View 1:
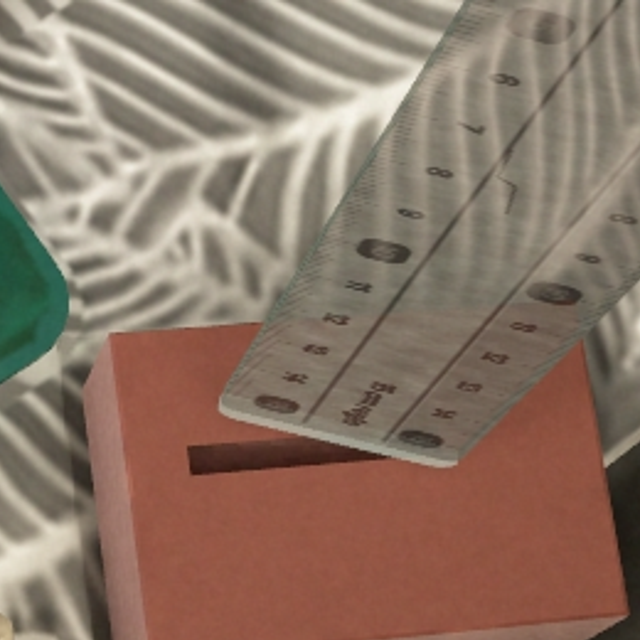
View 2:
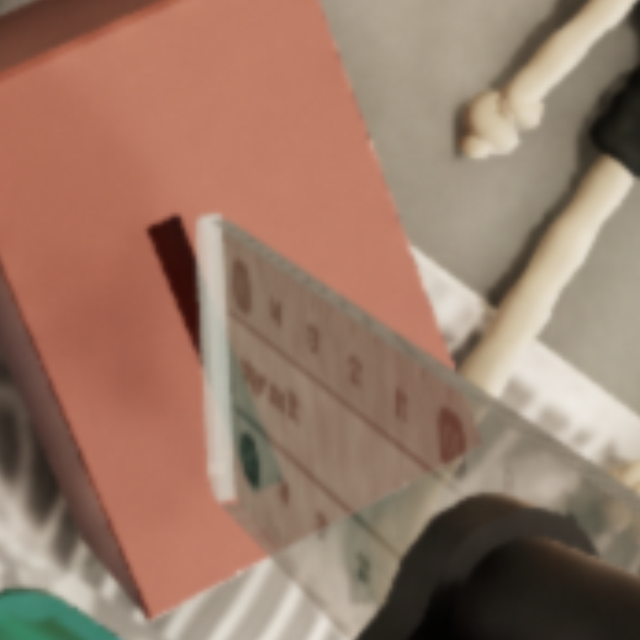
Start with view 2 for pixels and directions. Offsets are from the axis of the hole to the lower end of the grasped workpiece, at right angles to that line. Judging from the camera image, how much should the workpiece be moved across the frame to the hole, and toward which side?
1.6 mm toward the right

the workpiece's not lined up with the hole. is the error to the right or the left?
to the left

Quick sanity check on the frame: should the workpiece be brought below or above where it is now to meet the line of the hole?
Below

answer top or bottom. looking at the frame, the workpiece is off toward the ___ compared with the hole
top

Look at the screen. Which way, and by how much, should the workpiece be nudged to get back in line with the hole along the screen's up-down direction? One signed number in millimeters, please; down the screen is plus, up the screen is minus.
+1.3 mm

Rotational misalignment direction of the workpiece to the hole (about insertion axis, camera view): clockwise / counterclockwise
clockwise

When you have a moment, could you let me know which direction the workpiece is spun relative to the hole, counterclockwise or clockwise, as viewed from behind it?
Clockwise
